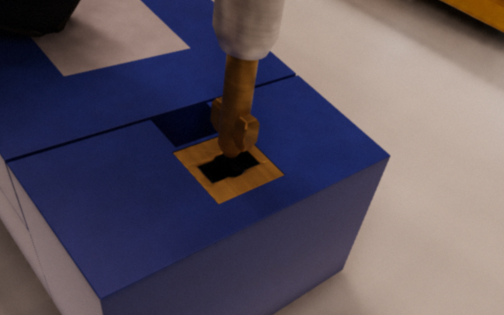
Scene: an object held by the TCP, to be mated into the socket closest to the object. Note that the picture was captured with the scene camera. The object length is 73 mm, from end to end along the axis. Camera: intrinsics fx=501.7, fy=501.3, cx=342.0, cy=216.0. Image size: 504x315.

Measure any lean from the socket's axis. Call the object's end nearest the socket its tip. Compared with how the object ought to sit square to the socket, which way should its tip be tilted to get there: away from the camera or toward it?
Away from the camera

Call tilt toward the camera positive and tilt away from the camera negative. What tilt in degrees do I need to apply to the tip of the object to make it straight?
-5°

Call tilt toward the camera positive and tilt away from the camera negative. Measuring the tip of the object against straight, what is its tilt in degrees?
+5°
